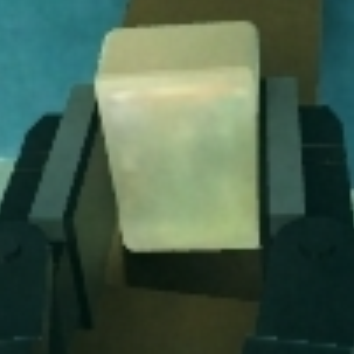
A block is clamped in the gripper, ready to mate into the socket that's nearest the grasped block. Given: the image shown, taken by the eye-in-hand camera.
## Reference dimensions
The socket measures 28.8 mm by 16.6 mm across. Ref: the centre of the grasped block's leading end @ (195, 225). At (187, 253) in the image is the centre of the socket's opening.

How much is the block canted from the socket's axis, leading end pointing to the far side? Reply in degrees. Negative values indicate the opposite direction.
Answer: -4
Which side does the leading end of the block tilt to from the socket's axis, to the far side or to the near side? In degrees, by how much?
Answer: 4° to the near side
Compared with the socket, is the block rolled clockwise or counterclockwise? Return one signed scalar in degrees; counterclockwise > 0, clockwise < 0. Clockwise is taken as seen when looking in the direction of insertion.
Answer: 4
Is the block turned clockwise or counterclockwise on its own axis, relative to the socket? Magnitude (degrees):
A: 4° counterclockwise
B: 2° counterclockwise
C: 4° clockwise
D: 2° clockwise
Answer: A
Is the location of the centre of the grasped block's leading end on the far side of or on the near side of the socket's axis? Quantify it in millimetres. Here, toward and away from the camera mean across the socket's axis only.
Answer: 4.6 mm to the far side
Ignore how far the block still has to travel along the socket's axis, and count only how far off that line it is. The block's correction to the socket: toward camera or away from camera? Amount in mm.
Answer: Toward camera, 4.6 mm.
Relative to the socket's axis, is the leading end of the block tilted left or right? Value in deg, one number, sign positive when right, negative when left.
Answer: 5
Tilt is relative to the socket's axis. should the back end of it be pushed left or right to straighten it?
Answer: right
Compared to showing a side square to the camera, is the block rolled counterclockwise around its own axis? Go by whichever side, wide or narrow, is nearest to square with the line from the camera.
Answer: no
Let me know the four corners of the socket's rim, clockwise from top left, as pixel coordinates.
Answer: (119, 208), (268, 225), (262, 303), (102, 283)
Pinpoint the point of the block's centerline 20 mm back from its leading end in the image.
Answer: (185, 147)
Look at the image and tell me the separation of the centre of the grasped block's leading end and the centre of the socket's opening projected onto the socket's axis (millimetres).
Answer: 2.4
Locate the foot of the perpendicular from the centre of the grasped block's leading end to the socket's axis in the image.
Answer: (187, 246)
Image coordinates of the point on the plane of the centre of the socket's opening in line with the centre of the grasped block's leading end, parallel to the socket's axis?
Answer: (195, 232)
